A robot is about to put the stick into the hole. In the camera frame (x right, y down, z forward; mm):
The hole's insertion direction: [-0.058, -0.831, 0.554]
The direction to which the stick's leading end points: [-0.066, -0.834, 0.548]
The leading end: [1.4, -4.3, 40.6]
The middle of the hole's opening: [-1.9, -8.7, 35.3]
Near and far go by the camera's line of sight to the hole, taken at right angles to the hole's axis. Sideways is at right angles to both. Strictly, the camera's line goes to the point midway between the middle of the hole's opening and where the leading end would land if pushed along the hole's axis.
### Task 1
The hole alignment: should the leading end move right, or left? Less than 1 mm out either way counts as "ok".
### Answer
left
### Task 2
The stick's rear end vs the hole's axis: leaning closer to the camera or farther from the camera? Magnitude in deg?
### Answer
farther, 0.4°
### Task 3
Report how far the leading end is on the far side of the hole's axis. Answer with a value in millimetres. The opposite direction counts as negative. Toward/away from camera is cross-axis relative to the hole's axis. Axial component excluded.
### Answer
+7
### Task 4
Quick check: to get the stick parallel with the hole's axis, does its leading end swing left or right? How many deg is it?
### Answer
right, 0.4°
